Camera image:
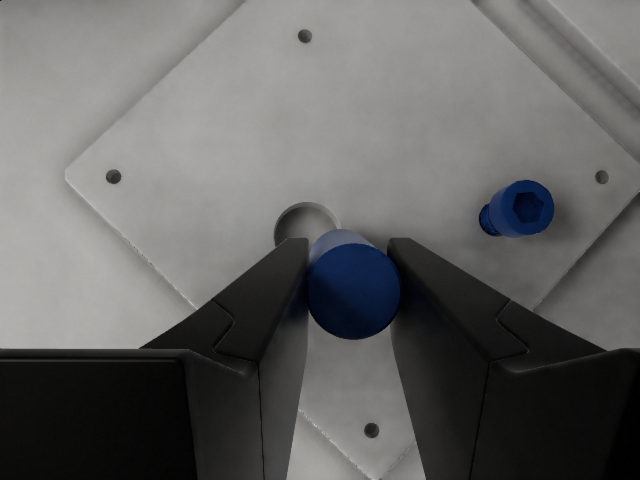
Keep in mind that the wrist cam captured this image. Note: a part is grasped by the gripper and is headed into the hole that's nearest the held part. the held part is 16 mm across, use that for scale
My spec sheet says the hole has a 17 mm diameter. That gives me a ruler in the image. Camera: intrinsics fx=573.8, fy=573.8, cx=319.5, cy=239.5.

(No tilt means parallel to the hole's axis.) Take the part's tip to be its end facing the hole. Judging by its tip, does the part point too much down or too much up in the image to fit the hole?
up

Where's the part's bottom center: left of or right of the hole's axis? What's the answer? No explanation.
Right

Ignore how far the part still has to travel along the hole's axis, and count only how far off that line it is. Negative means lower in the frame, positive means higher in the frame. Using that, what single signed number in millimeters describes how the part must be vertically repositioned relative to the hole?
+7 mm

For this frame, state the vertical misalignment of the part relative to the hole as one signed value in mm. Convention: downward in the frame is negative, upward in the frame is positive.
-7 mm
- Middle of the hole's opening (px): (307, 235)
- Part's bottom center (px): (340, 260)
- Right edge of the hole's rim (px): (341, 235)
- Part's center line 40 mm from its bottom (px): (350, 284)
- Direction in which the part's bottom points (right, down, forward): [-0.01, -0.07, 1.00]
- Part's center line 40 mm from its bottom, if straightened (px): (365, 247)
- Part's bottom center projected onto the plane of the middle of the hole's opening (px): (339, 261)
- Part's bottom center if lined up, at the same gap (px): (308, 234)
